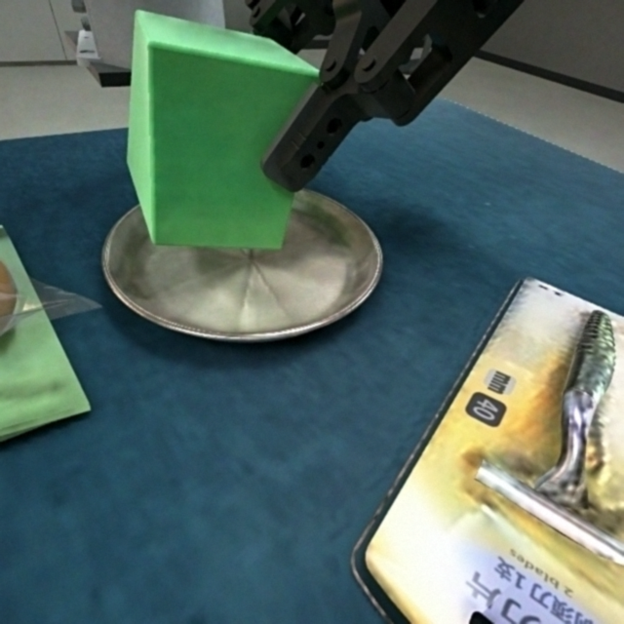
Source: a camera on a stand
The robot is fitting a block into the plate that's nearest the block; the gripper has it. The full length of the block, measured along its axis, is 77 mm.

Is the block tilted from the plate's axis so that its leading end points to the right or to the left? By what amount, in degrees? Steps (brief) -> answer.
Leading end at (202, 205)
50 mm back along its center line: (222, 102)
If it were straight, that would be at (190, 96)
The difference has a component of 31.9 px to the right
At about 2.48 px/mm, that's 31.9 / 2.48 = 12.9 mm
Its top leans asin(12.9 / 50) = 15° that way, so its leading end points to the left
=> Left, 15 degrees
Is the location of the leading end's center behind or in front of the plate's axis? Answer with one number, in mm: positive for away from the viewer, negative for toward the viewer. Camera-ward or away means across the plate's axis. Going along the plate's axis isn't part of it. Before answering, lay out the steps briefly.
Leading end at (202, 205), plate at (249, 239)
Gap along the axis ≈ 12.4 mm
Pushed straight in, it lands at (204, 227)
Its miss has a component of 13.0 px away from the viewer
Scale that way ≈ 1.07 px/mm
Offset = 13.0 / 1.07 = 12.1 mm
=> 12.1
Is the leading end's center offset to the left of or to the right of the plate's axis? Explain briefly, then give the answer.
Leading end at (202, 205), plate at (249, 239)
Gap along the axis ≈ 12.4 mm
Pushed straight in, it lands at (204, 227)
Its miss has a component of 44.1 px to the left
Scale that way ≈ 1.95 px/mm
Offset = 44.1 / 1.95 = 22.6 mm
=> Left
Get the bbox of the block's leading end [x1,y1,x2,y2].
[126, 162, 281, 251]
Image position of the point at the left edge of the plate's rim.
(110, 242)
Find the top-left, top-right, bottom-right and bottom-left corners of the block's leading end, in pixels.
(126, 162), (237, 177), (281, 251), (151, 247)
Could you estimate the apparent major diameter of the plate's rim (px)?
264 px
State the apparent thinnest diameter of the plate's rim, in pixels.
153 px
